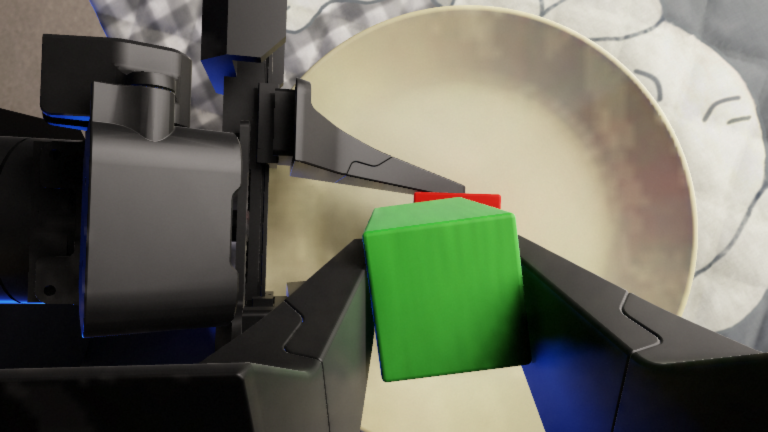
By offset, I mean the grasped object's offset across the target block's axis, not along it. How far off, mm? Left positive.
10.9 mm
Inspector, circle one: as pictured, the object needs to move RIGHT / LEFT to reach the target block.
Right
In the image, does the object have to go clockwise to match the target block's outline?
Yes.
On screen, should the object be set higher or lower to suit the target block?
higher
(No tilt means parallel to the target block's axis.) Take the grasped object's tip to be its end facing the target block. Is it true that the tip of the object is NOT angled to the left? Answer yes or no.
no
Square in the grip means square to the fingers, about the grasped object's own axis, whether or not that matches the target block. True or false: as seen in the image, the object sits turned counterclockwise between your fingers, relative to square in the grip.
True
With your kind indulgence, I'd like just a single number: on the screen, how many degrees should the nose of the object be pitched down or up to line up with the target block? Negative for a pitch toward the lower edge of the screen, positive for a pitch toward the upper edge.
-5°
